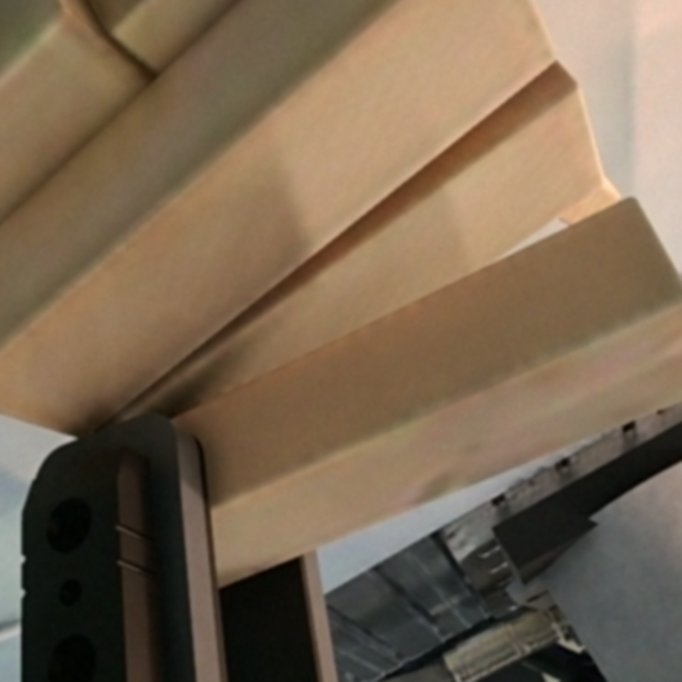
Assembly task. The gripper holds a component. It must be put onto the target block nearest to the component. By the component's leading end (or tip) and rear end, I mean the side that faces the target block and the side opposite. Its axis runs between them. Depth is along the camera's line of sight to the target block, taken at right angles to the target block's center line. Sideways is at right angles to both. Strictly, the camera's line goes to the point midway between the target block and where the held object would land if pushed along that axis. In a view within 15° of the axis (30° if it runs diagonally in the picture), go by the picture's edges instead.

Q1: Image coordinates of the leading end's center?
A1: (367, 379)
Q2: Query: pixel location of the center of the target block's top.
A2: (351, 311)
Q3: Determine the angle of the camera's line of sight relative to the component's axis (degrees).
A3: 60
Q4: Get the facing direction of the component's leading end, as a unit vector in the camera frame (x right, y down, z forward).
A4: [-0.19, -0.84, 0.51]
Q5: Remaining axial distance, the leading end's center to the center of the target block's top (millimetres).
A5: 9.9 mm
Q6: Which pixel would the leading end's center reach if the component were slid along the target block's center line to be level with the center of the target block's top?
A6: (334, 323)
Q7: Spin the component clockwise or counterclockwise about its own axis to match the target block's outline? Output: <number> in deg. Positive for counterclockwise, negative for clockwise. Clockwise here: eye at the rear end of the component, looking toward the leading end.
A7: -1
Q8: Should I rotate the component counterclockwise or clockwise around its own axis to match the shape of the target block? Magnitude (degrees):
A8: 1 degree clockwise
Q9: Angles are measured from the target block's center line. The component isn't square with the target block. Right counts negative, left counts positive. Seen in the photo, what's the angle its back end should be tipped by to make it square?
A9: -11°
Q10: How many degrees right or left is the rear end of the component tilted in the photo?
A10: 11° left.
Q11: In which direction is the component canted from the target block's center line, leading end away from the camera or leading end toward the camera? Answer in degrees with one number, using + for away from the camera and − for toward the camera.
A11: 5
